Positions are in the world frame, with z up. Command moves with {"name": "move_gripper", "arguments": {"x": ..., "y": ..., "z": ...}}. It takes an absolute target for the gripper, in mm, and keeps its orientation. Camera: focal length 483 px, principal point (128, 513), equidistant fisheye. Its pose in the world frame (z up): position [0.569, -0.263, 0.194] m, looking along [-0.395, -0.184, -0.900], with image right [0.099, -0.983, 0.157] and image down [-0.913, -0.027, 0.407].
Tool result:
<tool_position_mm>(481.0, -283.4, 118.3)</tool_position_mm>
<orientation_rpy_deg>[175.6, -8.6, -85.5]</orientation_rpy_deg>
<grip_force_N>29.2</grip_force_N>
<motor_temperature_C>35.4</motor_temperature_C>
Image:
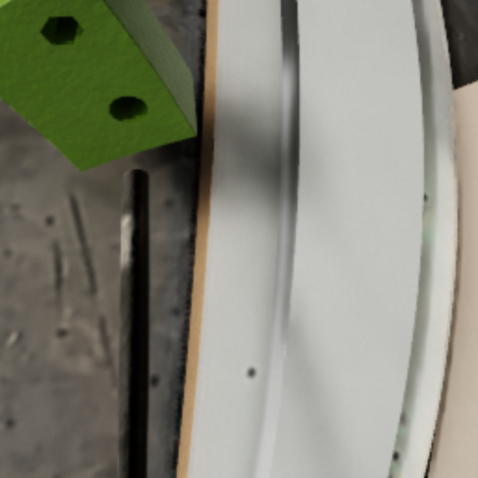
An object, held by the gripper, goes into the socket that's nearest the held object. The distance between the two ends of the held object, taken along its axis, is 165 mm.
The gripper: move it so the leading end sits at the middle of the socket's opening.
{"name": "move_gripper", "arguments": {"x": 502.5, "y": -279.9, "z": 114.4}}
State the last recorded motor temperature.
35.4 C
